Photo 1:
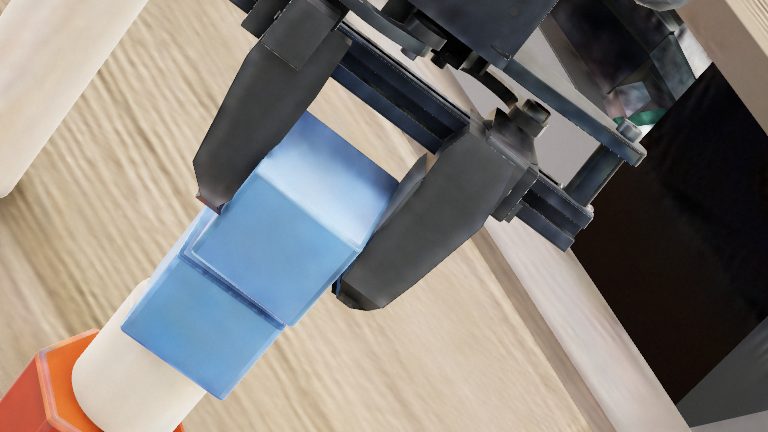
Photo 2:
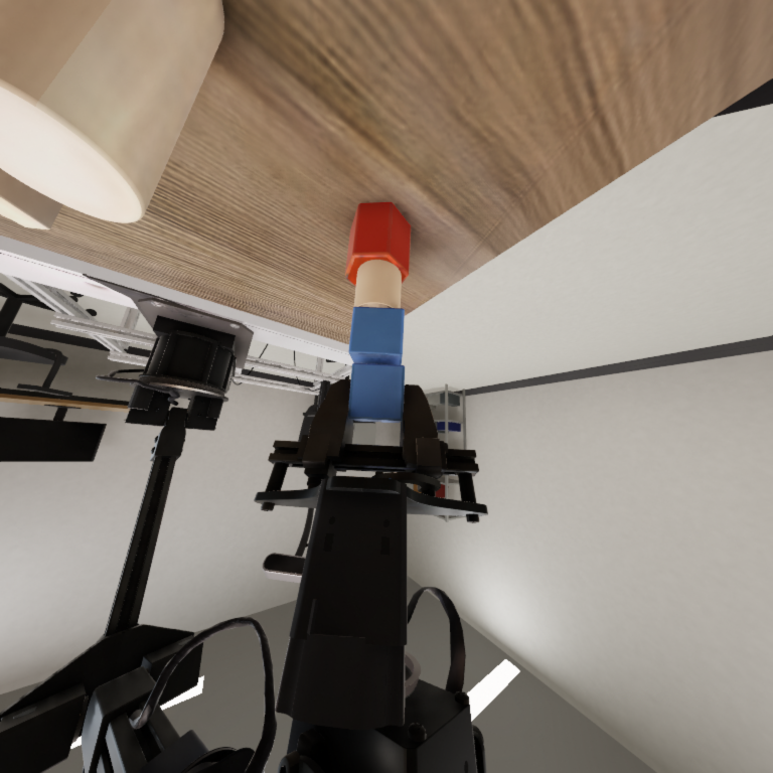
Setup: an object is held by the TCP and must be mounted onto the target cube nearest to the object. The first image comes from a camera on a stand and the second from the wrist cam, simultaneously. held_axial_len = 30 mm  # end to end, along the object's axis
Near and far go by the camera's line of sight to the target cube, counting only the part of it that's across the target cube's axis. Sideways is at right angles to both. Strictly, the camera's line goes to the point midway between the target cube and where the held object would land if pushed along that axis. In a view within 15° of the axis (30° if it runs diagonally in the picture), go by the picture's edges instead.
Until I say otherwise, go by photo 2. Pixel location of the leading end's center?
(379, 370)
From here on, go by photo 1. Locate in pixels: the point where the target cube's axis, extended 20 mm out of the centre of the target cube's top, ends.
(295, 203)
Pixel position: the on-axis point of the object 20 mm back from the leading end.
(307, 204)
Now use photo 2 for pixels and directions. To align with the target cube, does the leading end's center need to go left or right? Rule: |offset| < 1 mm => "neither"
left
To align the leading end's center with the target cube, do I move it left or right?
left
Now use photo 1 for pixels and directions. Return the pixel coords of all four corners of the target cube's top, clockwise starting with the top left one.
(217, 188), (320, 263), (285, 330), (176, 252)
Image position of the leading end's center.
(262, 256)
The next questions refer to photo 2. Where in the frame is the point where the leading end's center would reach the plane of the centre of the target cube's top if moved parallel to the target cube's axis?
(379, 364)
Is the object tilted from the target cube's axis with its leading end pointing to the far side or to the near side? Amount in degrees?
2 degrees to the near side
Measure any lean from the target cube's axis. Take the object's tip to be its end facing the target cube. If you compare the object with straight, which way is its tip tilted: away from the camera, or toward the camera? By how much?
Toward the camera, 2 degrees
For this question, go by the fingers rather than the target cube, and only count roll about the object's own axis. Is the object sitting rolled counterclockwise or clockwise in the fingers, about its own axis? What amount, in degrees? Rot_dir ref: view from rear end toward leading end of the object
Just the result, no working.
1 degree clockwise
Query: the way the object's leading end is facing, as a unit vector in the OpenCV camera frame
[0.05, -0.98, 0.20]
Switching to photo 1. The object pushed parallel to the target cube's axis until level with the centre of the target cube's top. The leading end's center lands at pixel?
(253, 268)
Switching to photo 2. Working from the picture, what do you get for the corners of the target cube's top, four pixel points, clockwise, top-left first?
(347, 352), (402, 355), (400, 371), (355, 368)
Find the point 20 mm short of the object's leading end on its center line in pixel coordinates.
(377, 403)
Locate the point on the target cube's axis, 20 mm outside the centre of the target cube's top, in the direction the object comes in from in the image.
(374, 395)
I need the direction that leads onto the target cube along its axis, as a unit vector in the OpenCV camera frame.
[0.06, -0.97, 0.24]
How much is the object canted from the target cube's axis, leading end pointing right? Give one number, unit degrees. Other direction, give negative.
-1
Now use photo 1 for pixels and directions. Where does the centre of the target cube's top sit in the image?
(250, 258)
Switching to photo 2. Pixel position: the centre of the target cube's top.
(376, 362)
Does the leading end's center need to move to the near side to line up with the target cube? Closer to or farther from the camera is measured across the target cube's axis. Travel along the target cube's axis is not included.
yes
